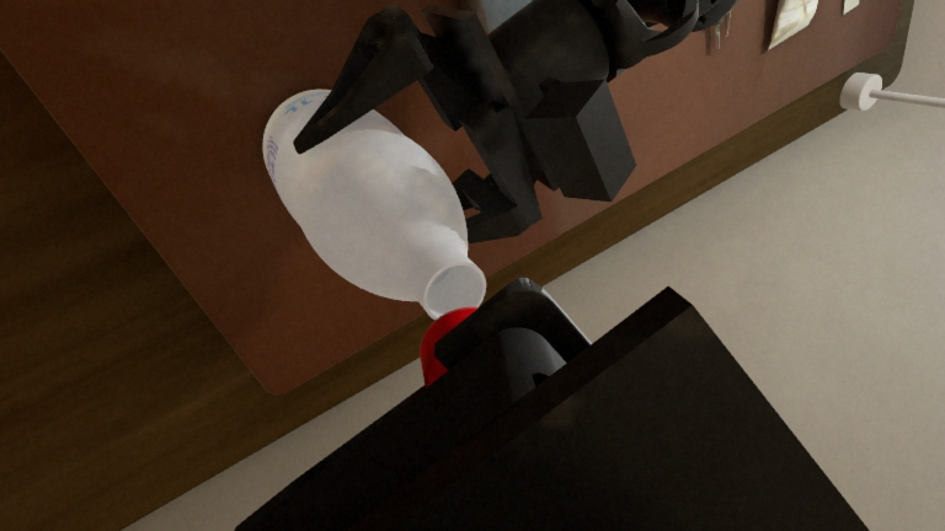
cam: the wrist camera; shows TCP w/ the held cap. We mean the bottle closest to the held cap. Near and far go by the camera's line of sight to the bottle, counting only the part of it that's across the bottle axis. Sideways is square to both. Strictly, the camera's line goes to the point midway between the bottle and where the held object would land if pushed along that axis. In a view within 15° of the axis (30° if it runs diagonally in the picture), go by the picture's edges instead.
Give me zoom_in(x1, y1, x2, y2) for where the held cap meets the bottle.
zoom_in(330, 210, 520, 400)
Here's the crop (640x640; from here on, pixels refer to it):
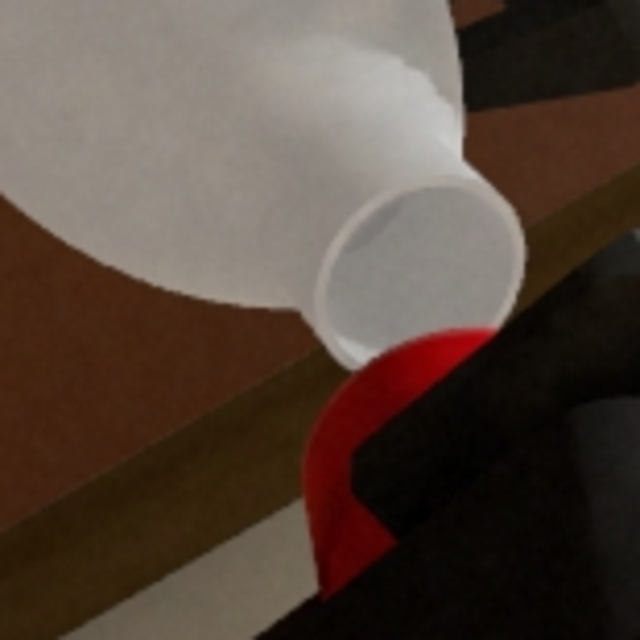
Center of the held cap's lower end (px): (461, 463)
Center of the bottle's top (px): (423, 281)
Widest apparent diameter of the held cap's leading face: 320 px
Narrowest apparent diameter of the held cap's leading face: 259 px
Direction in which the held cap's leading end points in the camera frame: [-0.17, -0.44, 0.88]
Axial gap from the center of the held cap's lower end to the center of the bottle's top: 21.0 mm
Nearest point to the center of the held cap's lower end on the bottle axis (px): (514, 381)
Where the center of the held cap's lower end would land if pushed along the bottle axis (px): (375, 356)
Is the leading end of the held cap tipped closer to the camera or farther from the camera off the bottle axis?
Farther
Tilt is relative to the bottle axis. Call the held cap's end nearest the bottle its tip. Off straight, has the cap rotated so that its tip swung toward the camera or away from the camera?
Away from the camera
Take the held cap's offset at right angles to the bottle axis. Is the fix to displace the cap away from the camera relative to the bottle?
No
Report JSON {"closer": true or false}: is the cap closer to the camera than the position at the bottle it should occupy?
{"closer": false}
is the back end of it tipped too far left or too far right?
left
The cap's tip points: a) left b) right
b
